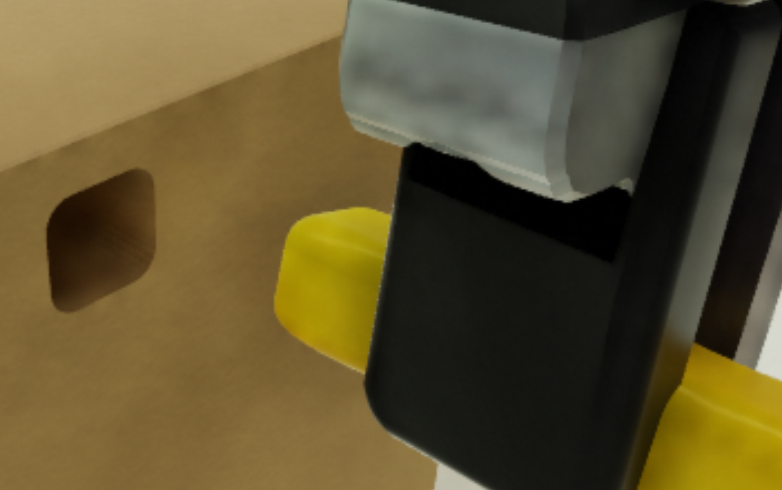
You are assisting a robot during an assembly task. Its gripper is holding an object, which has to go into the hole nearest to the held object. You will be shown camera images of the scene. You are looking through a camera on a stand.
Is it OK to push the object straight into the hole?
No. Swing the object's back end 2.3° farther from the camera, pivoting on its leading end. Turn it 14.4° counterclockwise, as seen from its back end. Move the object 8.2 mm down in the image and 4.7 mm closer to the camera. Then guide it straight in.

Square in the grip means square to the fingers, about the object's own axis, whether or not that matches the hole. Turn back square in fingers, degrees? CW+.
-5.4°

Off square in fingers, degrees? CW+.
+5.4°

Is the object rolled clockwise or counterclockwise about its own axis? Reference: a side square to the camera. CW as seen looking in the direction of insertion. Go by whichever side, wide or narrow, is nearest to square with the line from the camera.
Counterclockwise
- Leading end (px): (309, 260)
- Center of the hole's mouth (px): (103, 241)
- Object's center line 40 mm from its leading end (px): (729, 461)
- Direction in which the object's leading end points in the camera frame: [-0.64, -0.36, 0.68]
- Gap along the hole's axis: 20.0 mm
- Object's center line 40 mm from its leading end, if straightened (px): (726, 477)
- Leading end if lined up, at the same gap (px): (241, 323)
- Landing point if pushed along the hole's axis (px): (167, 186)
